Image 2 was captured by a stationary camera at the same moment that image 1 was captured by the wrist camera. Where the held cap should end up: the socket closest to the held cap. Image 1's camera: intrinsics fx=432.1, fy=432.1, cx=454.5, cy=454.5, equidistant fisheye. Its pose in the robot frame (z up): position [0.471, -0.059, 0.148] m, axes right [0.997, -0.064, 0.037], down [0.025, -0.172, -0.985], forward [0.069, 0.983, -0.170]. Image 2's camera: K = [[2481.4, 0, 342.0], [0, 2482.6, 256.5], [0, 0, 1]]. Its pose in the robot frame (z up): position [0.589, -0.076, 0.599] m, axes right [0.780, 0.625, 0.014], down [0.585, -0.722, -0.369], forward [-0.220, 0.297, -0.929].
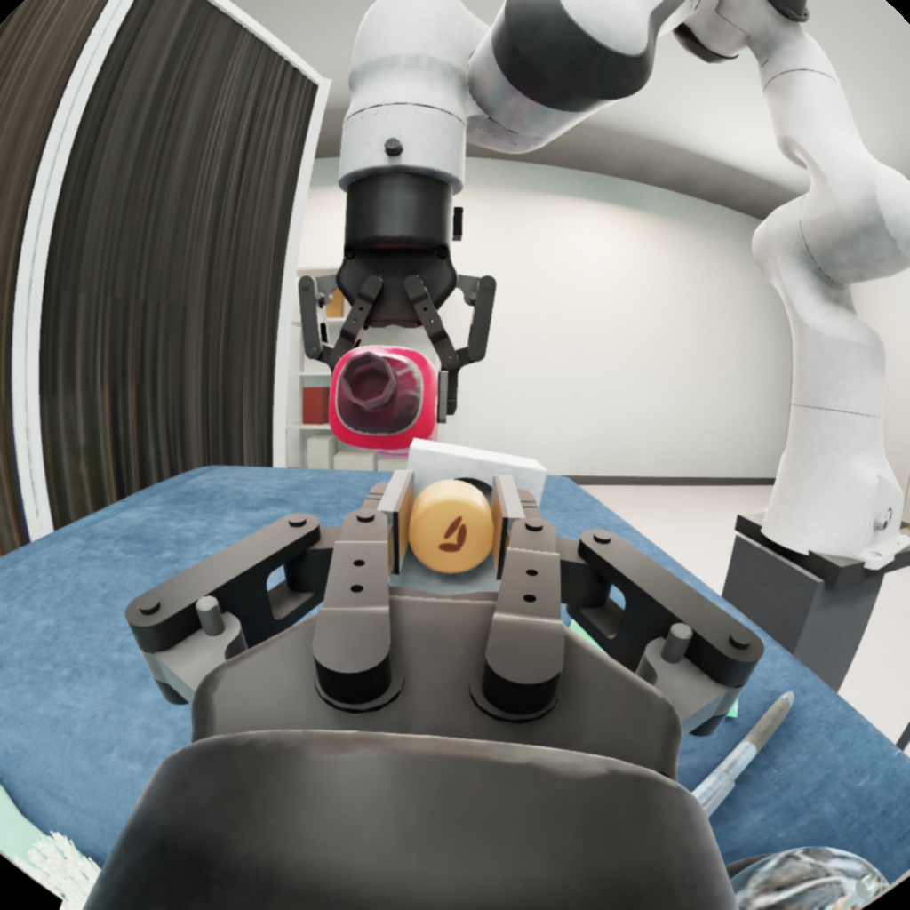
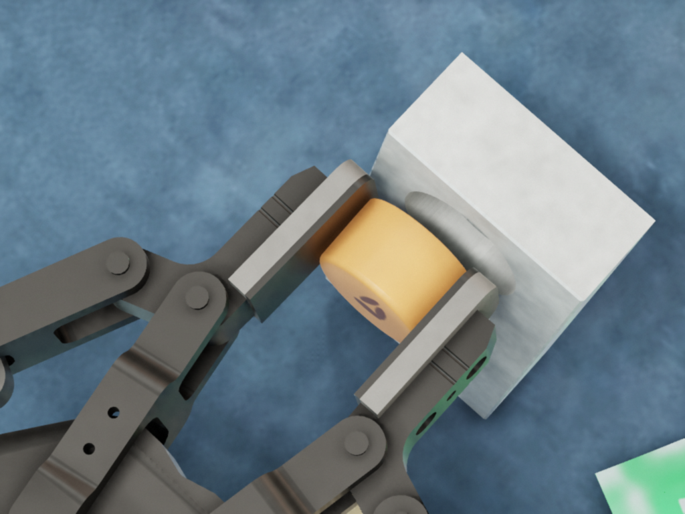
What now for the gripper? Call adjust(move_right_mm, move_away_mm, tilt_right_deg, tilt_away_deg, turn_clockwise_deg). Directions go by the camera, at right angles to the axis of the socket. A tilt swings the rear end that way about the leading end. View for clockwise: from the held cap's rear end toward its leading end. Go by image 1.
adjust(5.4, 2.5, 1, -5, 0)
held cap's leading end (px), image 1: (451, 517)
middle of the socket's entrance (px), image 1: (464, 516)
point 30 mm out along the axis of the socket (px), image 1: (469, 544)
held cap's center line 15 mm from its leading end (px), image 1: (451, 534)
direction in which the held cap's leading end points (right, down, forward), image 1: [-0.02, -0.26, 0.97]
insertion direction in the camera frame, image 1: [-0.02, -0.17, 0.99]
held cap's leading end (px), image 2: (421, 245)
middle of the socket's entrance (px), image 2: (459, 243)
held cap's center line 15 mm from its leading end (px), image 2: (377, 295)
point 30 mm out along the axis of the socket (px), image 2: (370, 340)
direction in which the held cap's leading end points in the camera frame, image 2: [0.65, -0.73, 0.20]
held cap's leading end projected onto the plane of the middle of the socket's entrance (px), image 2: (440, 225)
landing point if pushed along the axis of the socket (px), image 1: (450, 512)
